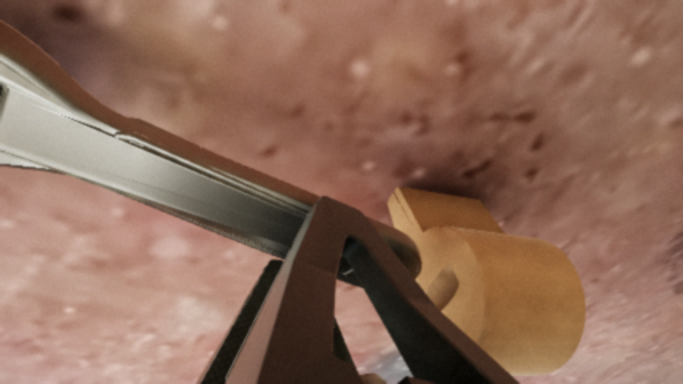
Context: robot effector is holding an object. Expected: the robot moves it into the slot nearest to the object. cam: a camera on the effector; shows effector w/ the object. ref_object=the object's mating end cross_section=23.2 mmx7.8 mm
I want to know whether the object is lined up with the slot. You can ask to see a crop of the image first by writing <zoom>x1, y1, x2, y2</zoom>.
<zoom>130, 0, 490, 360</zoom>
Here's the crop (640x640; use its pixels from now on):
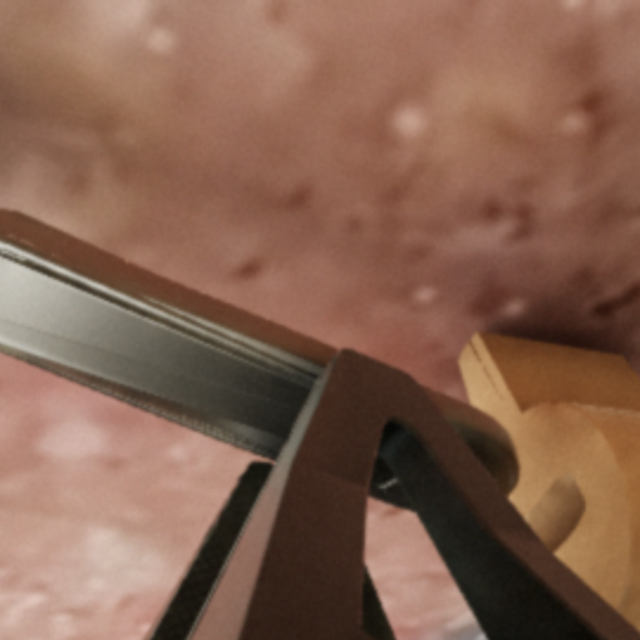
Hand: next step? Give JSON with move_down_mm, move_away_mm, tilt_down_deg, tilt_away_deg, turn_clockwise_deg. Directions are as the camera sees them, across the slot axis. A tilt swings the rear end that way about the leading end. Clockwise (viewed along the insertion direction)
{"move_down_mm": 7.3, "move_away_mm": 1.1, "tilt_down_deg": 14, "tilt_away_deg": 3, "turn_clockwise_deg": -1}
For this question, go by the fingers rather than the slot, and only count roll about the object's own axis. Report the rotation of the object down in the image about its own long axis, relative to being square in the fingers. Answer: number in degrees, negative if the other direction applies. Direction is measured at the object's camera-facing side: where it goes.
+2
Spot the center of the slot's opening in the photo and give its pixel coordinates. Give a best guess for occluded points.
(542, 531)
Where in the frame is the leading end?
(506, 487)
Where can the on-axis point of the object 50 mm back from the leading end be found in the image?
(256, 385)
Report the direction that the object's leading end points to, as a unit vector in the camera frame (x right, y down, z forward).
[0.83, 0.38, 0.42]
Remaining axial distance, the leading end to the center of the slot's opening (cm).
0.88 cm
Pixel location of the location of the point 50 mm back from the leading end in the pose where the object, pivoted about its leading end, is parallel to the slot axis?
(233, 464)
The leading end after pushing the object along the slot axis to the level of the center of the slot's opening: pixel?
(547, 490)
